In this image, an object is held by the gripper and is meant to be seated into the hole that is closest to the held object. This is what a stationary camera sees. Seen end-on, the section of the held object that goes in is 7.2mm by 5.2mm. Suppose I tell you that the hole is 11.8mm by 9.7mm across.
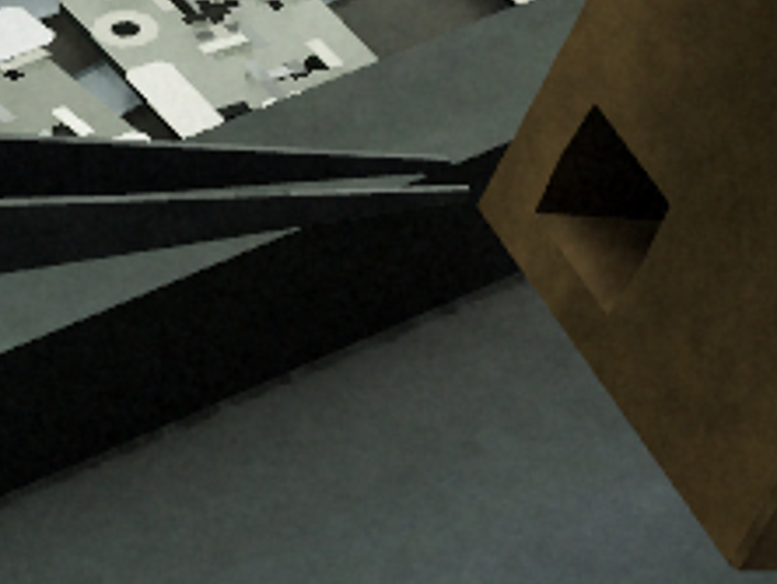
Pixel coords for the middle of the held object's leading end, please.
[458, 178]

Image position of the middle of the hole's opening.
[601, 208]

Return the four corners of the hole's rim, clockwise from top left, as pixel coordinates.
[591, 98], [673, 208], [610, 319], [531, 209]

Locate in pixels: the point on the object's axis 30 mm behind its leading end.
[56, 198]

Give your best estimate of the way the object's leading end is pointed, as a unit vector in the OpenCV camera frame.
[0.86, -0.05, 0.51]

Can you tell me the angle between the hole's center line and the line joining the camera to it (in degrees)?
51°

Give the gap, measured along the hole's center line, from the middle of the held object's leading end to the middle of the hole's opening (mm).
13 mm

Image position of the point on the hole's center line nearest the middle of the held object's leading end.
[451, 199]

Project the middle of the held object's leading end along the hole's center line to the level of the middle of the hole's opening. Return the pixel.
[607, 188]

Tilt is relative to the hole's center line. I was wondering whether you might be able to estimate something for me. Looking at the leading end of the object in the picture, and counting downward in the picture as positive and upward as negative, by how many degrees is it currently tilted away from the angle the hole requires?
-5°

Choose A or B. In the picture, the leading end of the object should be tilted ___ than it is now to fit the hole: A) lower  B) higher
A

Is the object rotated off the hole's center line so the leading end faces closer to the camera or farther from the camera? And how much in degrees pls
closer, 4°

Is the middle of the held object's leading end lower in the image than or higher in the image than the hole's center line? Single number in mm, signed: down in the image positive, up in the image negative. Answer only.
-1

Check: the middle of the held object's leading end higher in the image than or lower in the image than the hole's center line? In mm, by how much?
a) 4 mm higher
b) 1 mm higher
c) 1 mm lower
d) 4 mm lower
b
